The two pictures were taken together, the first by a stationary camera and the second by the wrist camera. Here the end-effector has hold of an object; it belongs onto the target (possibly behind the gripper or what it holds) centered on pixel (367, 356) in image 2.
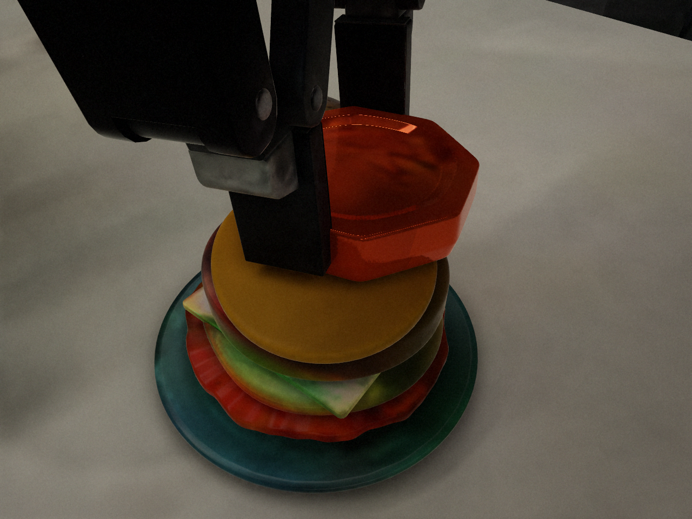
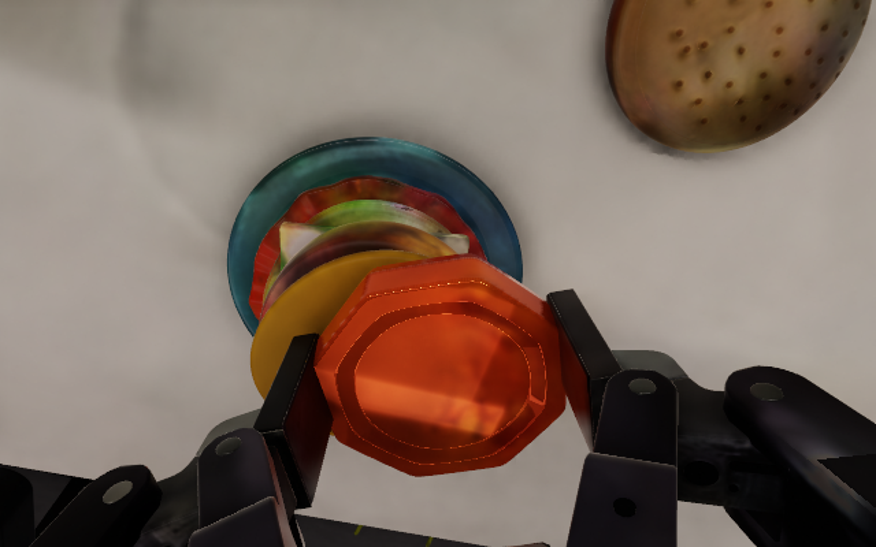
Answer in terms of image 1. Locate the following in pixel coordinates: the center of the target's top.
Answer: x=320, y=246
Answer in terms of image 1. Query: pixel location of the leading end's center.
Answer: x=356, y=204
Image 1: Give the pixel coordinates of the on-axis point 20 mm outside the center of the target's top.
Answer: x=319, y=183
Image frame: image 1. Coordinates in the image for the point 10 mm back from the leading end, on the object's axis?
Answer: x=357, y=175
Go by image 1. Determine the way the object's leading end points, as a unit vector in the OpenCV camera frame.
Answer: [-0.01, 0.74, 0.68]
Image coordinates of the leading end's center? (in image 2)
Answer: x=440, y=354
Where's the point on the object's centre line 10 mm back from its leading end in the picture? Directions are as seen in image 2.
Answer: x=442, y=378
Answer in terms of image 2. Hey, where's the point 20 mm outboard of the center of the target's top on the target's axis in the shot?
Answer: x=359, y=408
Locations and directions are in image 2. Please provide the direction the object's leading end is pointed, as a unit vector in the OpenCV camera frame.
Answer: [-0.03, -0.48, 0.88]
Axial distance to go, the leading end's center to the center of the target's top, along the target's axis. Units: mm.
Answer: 0.6 mm
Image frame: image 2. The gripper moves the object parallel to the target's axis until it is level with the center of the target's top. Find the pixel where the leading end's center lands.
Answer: x=440, y=352
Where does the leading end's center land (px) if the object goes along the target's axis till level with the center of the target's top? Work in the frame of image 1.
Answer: x=356, y=206
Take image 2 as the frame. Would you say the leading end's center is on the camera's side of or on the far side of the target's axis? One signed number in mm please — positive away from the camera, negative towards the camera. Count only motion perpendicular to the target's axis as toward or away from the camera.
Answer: -2.1
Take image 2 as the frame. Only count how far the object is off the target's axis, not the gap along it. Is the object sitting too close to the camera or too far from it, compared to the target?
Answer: Too close
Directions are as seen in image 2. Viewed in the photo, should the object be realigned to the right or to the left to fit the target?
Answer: Left
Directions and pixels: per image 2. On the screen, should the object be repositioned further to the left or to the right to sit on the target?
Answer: It should be repositioned further to the left.
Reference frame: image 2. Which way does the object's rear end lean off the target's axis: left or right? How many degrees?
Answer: 0°
